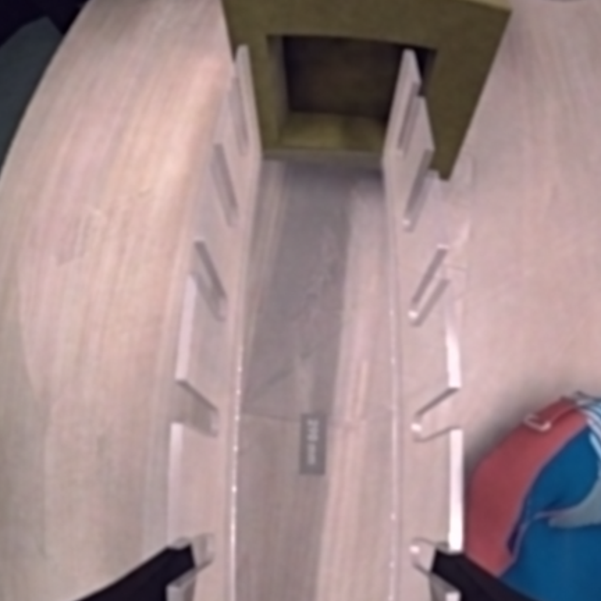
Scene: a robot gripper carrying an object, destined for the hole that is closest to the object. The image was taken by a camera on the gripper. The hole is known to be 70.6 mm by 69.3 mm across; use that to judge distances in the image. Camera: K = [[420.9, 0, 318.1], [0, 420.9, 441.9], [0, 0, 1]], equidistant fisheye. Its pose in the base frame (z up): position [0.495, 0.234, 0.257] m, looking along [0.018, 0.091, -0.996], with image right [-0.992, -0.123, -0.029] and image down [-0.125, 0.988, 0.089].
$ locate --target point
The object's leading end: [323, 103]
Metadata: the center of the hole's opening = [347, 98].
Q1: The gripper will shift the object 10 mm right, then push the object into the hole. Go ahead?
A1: No. Swing the object's tail end 6 degrees left, pivoting on its leading end. Then make that move, and push it straight in.
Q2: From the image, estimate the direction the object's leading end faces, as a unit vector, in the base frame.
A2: [0.10, -0.97, -0.20]
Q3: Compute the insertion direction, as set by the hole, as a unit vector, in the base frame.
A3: [0.00, -0.98, -0.21]
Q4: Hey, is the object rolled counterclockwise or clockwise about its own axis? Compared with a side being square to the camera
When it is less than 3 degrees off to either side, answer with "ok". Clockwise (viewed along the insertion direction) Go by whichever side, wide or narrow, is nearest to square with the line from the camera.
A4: ok
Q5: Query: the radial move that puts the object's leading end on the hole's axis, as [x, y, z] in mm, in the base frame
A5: [-10.1, 0.1, -0.6]
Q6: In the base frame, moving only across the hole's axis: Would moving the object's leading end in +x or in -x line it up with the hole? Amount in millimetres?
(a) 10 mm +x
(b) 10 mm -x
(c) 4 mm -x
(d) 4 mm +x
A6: b
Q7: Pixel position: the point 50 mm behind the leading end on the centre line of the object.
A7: [321, 178]
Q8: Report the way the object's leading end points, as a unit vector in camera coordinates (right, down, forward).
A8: [0.02, -0.99, 0.11]
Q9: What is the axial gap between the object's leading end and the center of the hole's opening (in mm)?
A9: 7 mm
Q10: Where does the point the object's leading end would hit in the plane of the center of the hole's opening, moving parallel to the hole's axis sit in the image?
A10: [325, 95]
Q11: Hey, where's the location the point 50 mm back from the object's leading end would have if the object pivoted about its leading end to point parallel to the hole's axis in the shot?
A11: [308, 177]
